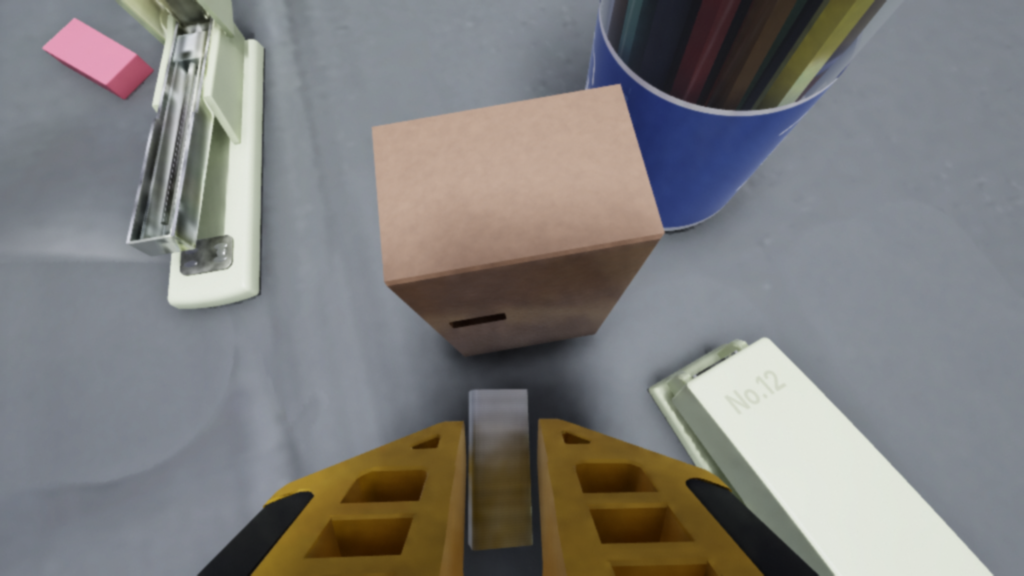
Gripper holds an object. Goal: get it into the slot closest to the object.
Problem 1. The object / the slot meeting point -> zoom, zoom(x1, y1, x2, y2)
zoom(320, 266, 630, 576)
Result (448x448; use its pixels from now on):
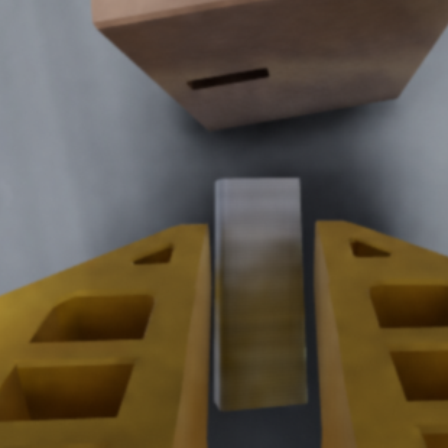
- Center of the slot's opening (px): (228, 79)
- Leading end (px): (257, 179)
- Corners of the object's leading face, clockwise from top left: (215, 181), (220, 178), (300, 178), (291, 181)
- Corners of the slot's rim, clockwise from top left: (185, 81), (267, 67), (269, 76), (192, 90)
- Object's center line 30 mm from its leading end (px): (260, 390)
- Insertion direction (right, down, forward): [-0.16, -0.94, 0.30]
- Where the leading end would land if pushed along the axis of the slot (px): (241, 77)

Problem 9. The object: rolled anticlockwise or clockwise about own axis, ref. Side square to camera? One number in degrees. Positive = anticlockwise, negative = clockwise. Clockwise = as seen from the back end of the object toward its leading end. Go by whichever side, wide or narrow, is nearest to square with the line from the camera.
-12

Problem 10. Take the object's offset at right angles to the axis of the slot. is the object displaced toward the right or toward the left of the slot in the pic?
toward the right

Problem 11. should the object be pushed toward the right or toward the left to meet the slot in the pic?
toward the left

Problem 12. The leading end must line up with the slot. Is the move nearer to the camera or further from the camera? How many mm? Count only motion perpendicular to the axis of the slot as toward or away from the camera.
Nearer, 0.3 mm

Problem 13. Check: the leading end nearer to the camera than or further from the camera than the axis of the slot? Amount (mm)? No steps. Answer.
Further, 0.3 mm

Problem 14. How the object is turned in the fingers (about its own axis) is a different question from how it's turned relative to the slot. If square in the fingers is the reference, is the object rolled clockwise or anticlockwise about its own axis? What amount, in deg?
Clockwise, 12°

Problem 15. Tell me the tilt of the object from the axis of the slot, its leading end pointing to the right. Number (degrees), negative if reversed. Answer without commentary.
8

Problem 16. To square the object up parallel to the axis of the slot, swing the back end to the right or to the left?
Right

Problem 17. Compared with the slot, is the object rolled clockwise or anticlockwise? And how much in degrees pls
Clockwise, 17°
